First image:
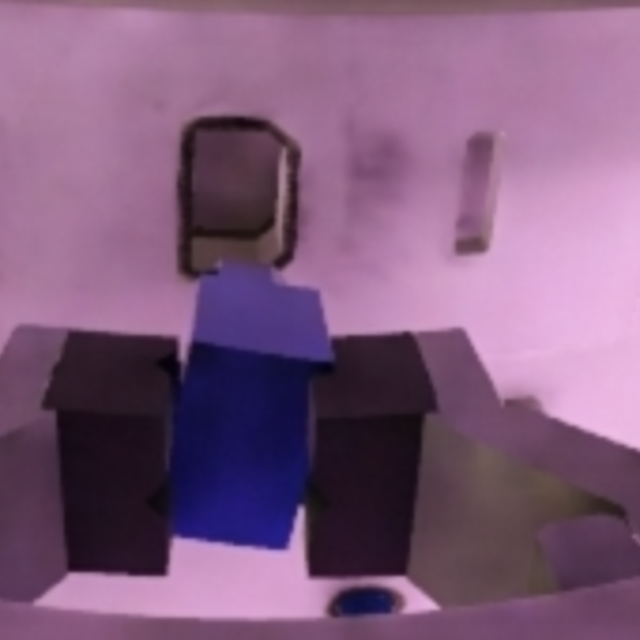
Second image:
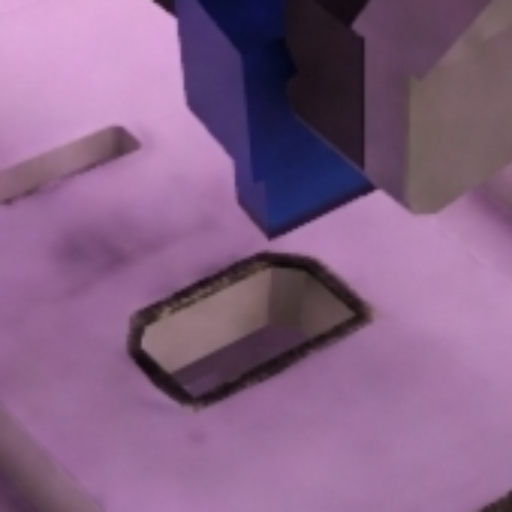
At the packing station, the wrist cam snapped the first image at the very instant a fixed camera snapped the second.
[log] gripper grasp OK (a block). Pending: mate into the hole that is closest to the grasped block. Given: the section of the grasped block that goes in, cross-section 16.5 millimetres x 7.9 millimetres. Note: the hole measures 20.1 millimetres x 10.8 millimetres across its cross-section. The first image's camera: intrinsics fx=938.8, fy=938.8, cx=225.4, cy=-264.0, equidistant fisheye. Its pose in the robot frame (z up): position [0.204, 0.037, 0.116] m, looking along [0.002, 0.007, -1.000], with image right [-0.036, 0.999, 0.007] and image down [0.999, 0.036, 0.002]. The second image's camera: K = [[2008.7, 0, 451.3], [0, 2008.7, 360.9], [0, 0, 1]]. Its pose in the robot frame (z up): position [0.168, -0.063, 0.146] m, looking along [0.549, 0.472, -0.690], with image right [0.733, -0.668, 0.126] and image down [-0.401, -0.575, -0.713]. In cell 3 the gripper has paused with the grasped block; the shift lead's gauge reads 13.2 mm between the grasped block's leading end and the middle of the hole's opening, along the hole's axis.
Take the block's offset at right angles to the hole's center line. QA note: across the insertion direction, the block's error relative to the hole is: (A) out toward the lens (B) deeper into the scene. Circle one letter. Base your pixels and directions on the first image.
B
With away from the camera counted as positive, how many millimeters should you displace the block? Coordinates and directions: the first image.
-9 mm
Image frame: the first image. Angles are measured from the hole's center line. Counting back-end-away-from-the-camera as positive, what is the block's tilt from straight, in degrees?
-10 degrees
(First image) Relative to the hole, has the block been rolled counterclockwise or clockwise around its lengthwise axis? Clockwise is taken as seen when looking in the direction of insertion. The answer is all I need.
Clockwise
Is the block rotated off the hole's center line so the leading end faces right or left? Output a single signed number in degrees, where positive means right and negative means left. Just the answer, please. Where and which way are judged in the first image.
1
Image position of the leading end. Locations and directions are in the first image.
(241,326)
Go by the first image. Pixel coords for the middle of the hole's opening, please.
(238,205)
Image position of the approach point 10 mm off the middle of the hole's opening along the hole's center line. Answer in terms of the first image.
(240,247)
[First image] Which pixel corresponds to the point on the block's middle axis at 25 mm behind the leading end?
(240,445)
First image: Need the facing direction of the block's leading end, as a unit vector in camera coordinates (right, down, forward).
[0.02, 0.18, 0.98]
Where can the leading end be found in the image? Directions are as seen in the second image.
(324,179)
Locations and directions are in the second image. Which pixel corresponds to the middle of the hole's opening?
(244,322)
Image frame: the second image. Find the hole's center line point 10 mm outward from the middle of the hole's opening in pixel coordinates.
(251,242)
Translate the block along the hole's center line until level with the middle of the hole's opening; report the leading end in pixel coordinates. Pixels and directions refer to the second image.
(312,284)
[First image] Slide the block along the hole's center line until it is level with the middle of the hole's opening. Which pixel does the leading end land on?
(239,265)
